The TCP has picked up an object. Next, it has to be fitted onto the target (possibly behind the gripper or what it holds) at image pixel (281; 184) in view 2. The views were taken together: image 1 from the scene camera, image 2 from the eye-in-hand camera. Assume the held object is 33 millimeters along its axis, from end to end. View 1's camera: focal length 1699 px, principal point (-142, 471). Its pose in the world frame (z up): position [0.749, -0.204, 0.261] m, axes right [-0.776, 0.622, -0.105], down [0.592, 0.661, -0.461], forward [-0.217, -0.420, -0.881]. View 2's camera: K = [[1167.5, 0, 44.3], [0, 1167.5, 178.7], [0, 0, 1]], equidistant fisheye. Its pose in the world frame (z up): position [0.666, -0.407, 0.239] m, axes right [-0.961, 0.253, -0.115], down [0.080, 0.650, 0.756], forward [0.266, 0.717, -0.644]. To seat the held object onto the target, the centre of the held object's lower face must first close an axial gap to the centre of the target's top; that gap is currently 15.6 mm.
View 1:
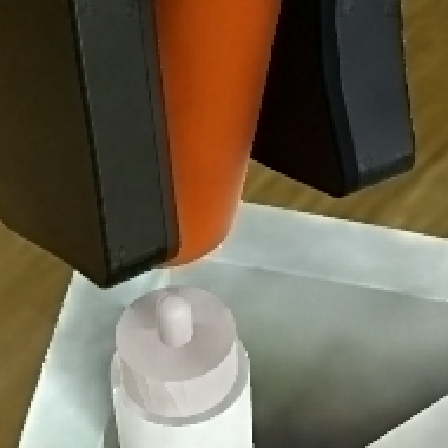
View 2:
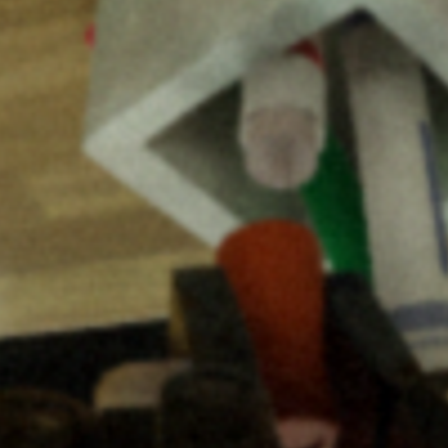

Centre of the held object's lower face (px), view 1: (147, 202)
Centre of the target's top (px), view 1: (174, 302)
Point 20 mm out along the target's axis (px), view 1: (188, 176)
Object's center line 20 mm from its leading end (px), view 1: (175, 36)
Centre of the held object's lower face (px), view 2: (267, 253)
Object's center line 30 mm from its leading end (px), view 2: (290, 426)
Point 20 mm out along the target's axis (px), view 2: (282, 287)
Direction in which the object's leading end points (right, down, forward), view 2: [0.02, -0.73, 0.68]
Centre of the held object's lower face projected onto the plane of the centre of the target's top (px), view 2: (266, 174)
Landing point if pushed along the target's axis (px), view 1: (140, 296)

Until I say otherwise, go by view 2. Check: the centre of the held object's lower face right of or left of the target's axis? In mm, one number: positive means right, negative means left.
-2

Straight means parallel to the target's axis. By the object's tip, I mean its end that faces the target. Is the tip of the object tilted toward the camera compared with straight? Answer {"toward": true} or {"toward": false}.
{"toward": false}

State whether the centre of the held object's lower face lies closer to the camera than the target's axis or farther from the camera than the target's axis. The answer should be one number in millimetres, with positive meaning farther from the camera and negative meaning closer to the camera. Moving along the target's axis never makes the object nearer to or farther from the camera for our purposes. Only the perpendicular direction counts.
-2

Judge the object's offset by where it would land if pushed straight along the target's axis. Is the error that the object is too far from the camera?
No

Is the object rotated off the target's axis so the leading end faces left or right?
Left

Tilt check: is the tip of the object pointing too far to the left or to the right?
left

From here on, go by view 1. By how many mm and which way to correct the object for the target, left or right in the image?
3 mm right

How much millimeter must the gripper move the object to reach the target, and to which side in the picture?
3 mm to the right
